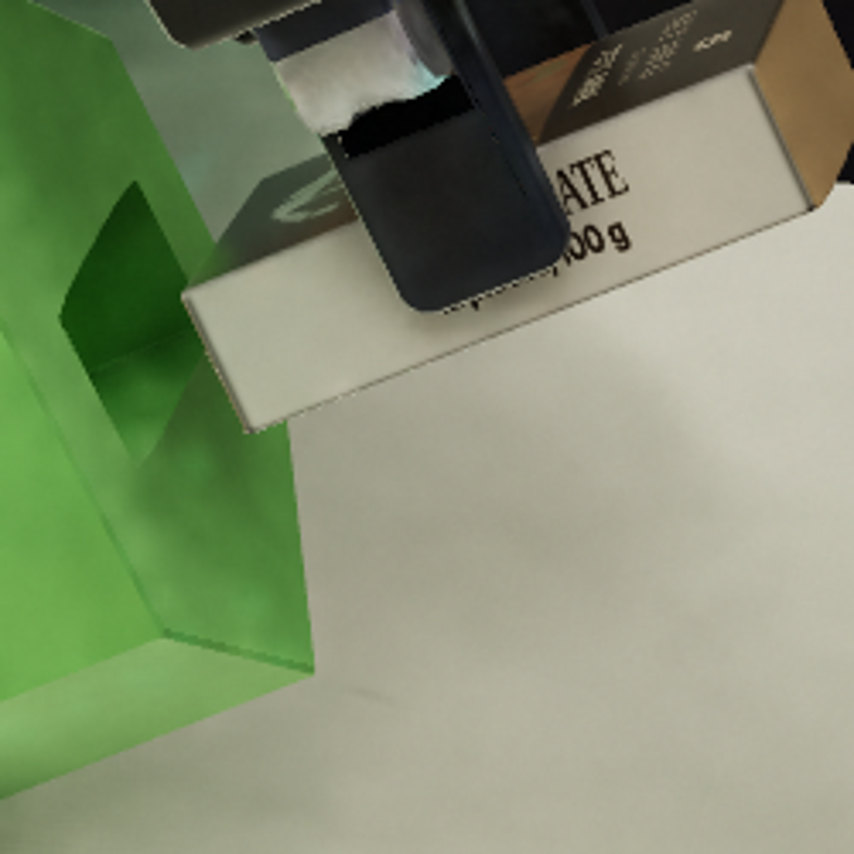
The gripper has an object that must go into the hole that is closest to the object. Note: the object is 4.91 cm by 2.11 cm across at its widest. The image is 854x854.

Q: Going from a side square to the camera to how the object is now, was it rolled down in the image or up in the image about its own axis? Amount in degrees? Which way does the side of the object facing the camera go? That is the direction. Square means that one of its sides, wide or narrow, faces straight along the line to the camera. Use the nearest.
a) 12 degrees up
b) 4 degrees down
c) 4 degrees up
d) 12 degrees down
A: d
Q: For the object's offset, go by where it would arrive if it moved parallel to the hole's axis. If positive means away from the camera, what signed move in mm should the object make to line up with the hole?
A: -6.4 mm
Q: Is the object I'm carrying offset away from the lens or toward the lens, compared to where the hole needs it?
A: It's offset away from the lens.
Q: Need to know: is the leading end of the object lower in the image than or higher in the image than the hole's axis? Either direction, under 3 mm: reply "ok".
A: lower
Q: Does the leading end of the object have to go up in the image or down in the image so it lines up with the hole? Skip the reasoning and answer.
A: up
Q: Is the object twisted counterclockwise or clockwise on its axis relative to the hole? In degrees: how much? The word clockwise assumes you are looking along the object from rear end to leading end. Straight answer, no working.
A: clockwise, 3 degrees
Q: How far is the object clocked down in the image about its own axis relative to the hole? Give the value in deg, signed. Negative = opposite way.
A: -3
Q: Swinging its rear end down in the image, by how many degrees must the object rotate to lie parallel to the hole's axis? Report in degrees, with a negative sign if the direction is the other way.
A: -1
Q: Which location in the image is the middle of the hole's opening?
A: [136, 321]
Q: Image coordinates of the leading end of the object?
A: [254, 308]
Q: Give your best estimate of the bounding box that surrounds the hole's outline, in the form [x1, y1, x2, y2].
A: [54, 173, 214, 478]
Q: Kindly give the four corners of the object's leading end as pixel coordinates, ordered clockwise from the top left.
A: [258, 178], [326, 322], [250, 446], [177, 293]
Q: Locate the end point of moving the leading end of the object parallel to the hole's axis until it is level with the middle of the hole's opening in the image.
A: [164, 346]
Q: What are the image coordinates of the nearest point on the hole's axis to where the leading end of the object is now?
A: [226, 283]
